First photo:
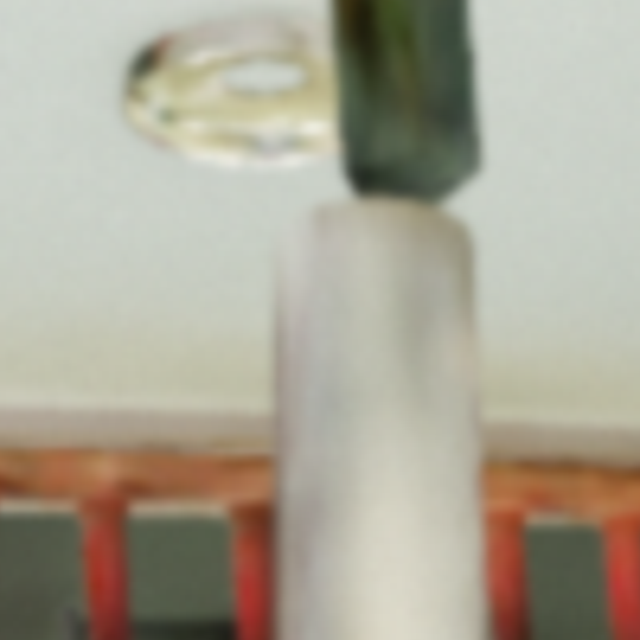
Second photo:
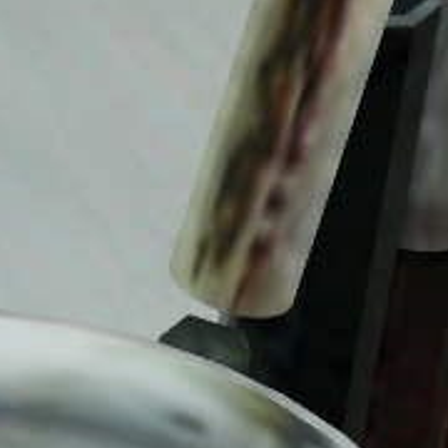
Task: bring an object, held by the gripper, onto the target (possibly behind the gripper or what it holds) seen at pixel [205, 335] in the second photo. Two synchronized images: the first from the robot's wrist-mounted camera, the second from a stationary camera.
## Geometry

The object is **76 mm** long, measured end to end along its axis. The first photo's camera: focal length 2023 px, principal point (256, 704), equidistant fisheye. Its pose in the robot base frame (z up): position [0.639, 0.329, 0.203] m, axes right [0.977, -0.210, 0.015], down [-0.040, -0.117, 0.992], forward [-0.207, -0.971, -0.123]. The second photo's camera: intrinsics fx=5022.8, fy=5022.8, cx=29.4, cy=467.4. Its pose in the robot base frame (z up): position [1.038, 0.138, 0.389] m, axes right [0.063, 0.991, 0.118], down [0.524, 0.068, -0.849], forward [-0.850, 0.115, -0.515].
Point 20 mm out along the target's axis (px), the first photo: (422, 488)
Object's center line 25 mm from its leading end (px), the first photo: (379, 628)
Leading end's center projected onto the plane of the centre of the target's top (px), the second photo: (224, 324)
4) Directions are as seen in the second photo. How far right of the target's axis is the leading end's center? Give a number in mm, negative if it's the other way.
2
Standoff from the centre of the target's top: 5 mm
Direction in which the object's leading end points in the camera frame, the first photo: [0.00, -0.97, 0.26]
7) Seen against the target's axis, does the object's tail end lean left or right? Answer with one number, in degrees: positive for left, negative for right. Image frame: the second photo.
-8
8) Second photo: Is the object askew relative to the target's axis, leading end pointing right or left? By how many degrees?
Left, 8 deg
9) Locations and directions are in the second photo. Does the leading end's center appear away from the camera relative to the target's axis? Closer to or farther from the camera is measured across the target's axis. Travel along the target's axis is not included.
Yes
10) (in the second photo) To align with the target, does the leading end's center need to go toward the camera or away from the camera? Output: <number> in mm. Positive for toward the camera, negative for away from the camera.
3
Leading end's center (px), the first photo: (373, 245)
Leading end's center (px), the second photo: (231, 282)
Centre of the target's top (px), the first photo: (411, 184)
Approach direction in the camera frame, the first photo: [-0.01, -0.99, 0.12]
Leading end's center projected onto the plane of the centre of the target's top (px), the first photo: (370, 176)
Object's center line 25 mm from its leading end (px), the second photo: (304, 55)
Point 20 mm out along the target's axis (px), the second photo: (234, 151)
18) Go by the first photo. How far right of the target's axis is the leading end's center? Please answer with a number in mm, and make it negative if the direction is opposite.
-3
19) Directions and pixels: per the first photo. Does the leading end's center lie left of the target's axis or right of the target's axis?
Left
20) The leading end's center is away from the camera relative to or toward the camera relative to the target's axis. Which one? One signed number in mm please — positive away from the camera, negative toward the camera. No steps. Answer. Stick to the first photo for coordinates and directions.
-2
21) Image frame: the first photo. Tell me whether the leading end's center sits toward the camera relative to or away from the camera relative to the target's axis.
Toward
